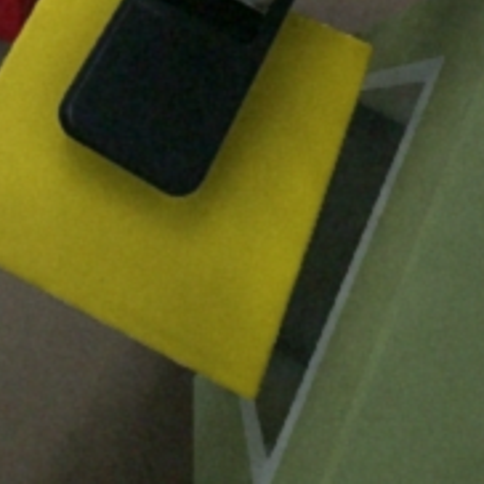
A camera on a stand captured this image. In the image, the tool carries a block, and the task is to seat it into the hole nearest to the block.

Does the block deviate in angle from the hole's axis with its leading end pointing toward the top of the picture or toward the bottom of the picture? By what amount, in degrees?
3 deg up

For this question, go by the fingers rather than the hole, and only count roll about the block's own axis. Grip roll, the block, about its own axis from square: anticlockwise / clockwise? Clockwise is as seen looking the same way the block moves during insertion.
anticlockwise

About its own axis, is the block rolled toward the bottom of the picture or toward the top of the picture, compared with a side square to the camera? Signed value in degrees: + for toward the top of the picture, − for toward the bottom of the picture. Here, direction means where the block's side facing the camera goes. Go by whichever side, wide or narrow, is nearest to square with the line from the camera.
5

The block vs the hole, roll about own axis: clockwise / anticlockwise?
anticlockwise

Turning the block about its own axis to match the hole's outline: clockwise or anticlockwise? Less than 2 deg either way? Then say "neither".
clockwise

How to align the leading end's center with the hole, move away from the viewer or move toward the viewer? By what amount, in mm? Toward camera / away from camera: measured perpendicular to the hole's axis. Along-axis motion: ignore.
0.5 mm toward
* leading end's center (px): [286, 207]
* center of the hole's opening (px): [315, 226]
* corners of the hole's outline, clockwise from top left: [341, 93], [426, 80], [267, 463], [238, 325]
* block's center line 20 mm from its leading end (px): [179, 155]
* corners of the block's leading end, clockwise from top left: [303, 99], [377, 45], [255, 406], [216, 332]
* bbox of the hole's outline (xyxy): [238, 80, 426, 463]
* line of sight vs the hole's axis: 77 deg
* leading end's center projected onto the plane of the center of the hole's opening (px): [315, 223]
